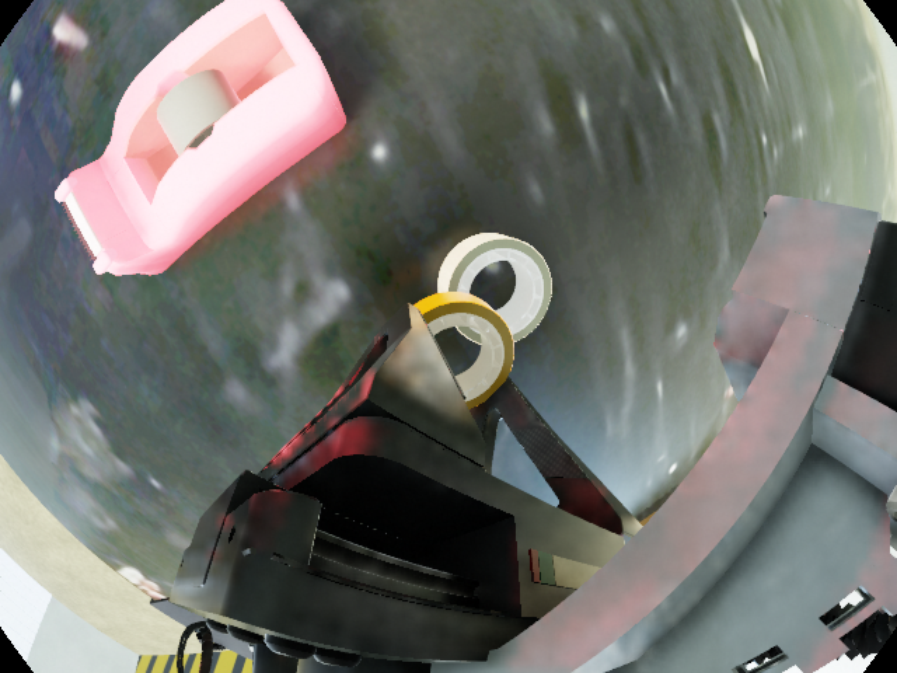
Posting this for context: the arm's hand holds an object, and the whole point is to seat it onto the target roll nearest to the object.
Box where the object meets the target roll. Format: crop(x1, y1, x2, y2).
crop(300, 180, 690, 570)
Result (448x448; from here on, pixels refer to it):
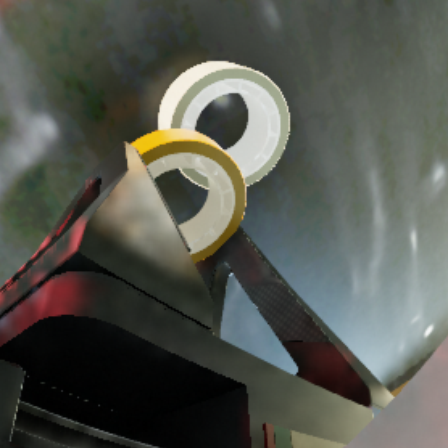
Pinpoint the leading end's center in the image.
[171, 191]
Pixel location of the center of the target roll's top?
[232, 131]
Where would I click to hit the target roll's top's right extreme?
[290, 129]
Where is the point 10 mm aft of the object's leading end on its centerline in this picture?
[178, 204]
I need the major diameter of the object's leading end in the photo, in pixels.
131 px
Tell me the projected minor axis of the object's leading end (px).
117 px
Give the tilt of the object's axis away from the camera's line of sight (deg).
27 degrees
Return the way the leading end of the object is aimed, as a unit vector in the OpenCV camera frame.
[-0.22, -0.37, 0.90]
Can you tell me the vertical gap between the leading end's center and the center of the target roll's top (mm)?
1.0 mm
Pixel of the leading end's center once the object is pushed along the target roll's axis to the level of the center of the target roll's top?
[170, 190]
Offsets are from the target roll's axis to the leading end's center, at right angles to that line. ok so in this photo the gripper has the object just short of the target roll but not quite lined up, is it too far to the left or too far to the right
too far to the left
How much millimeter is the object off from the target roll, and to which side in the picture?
20.3 mm to the left
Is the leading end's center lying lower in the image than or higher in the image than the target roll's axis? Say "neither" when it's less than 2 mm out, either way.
lower
